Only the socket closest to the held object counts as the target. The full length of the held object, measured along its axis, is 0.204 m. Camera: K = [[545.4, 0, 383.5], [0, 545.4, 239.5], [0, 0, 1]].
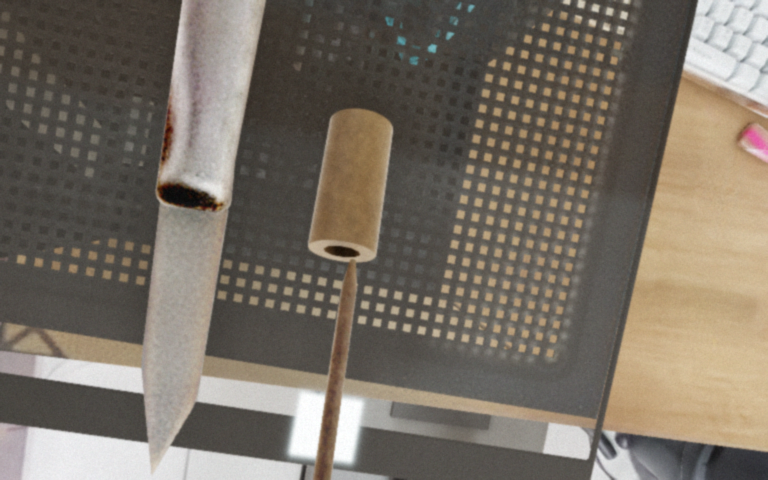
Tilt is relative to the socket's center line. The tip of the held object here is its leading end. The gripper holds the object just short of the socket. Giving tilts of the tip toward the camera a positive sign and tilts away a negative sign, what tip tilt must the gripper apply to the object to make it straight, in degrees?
+7°

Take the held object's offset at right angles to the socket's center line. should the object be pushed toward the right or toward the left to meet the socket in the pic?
toward the left

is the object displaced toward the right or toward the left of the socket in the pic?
toward the right

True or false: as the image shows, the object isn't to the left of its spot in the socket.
True
